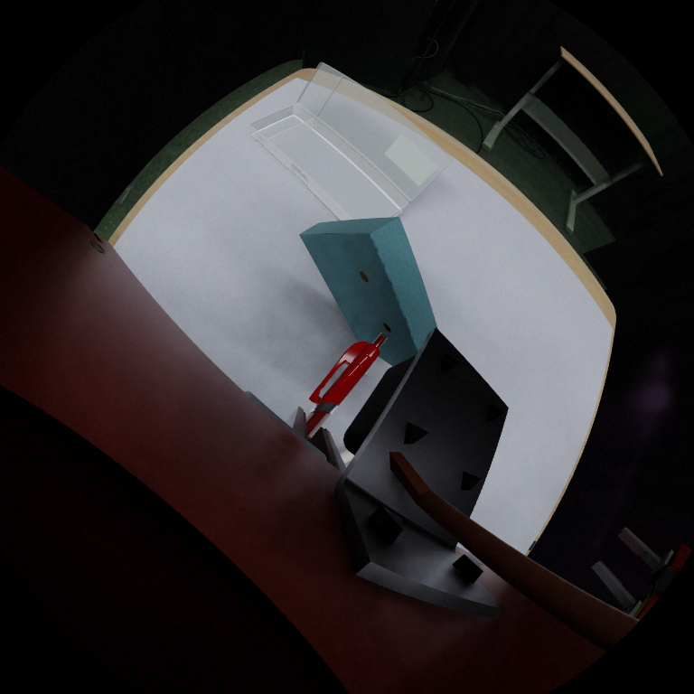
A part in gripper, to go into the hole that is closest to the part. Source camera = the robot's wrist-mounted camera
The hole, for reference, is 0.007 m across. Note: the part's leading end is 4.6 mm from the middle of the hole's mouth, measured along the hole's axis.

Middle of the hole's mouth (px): (387, 327)
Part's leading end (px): (385, 334)
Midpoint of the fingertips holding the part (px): (303, 432)
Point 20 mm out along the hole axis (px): (363, 346)
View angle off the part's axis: 65 degrees
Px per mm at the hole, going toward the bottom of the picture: 1.6
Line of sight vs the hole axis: 70 degrees
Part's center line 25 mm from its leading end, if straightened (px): (354, 358)
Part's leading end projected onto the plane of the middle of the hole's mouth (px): (390, 330)
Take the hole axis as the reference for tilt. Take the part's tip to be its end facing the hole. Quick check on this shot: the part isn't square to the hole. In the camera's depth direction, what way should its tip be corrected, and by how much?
Toward the camera, 7°
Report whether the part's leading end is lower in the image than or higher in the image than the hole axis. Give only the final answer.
Lower
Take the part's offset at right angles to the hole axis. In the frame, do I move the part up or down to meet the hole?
up
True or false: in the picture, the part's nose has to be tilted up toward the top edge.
False
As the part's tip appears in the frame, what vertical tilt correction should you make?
Tip tilted down
